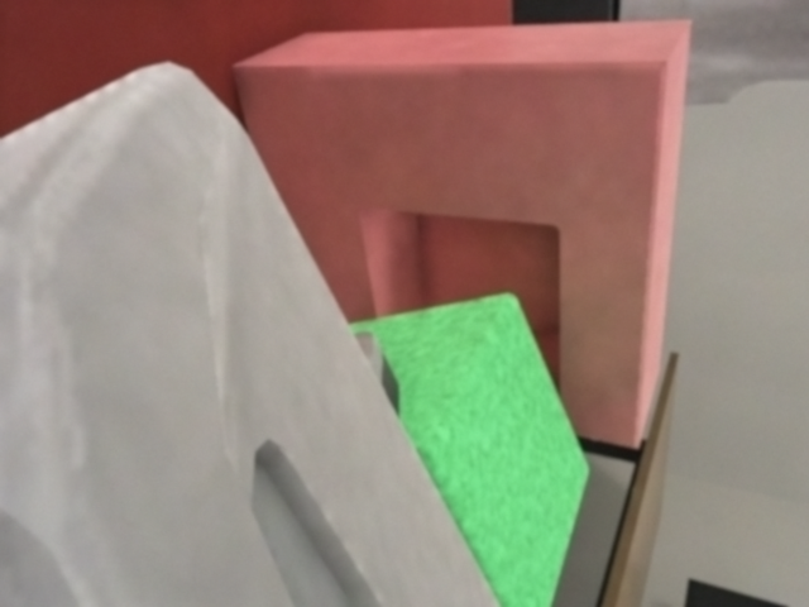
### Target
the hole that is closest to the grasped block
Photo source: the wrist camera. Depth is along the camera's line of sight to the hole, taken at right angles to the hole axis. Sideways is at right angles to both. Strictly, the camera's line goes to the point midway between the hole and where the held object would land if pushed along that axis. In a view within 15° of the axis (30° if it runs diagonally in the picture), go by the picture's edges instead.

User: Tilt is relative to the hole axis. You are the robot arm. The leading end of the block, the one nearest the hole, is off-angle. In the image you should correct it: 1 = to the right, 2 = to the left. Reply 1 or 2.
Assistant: 1
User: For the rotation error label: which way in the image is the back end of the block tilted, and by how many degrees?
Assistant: Right, 2°
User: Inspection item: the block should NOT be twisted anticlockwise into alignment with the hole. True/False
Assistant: True
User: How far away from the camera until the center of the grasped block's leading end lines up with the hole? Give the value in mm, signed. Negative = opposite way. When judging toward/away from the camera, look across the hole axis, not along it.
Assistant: -10
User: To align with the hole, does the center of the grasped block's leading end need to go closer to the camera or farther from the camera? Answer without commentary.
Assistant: Closer
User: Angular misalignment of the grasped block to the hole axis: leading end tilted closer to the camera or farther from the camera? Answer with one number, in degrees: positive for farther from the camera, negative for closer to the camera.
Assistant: 1
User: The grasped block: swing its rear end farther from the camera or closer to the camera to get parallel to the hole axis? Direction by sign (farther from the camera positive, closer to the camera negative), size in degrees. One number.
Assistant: 1
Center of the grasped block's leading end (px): (458, 395)
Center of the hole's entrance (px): (460, 306)
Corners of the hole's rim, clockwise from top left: (357, 207), (559, 225), (560, 403), (385, 368)
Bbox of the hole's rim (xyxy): [357, 207, 560, 403]
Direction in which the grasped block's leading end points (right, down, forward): [0.40, -0.52, 0.75]
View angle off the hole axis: 40°
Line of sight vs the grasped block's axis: 45°
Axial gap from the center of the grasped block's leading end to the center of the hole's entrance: 20 mm
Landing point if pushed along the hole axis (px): (484, 352)
